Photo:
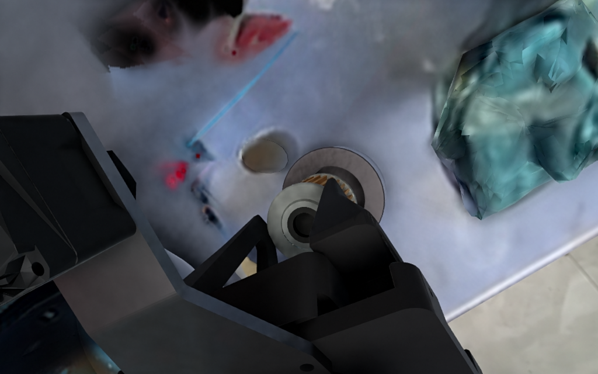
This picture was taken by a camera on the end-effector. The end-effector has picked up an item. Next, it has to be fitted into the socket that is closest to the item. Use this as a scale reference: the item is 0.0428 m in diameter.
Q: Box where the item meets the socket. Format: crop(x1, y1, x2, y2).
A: crop(250, 130, 400, 280)
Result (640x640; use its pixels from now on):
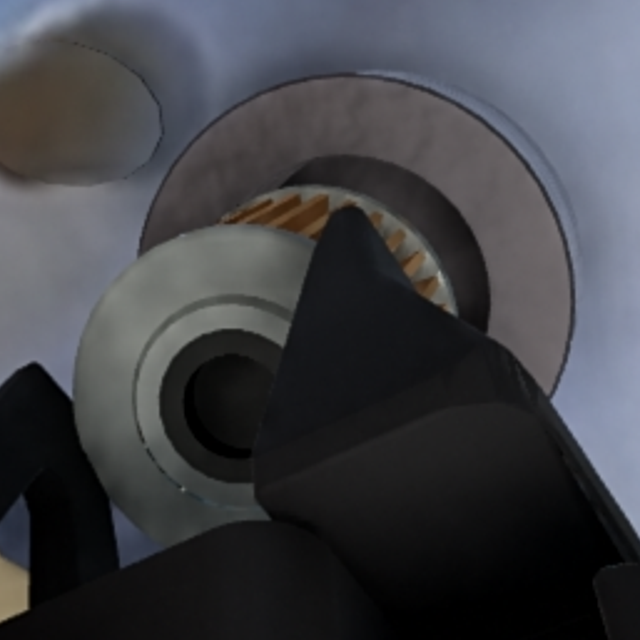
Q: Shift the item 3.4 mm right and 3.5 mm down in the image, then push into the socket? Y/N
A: No. That move goes the wrong way. Shift the item 3.4 mm right and 3.5 mm up in the image. Then guide it straight in.
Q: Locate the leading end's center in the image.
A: (315, 326)
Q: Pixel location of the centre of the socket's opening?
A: (345, 298)
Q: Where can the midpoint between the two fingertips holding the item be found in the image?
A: (207, 324)
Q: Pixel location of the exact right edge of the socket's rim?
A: (490, 304)
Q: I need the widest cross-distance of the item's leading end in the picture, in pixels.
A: 285 px
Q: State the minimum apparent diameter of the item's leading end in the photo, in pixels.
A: 271 px
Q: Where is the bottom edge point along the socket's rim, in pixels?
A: (343, 438)
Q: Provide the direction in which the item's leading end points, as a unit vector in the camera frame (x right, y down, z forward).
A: [0.26, -0.14, 0.95]
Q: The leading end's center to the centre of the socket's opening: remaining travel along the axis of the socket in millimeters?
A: Hard to tell from nearly end-on: probably 0 to 21 mm. A look from the side would help.
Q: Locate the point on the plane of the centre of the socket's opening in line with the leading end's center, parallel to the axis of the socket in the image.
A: (323, 319)
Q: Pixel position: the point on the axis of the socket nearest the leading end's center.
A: (337, 304)
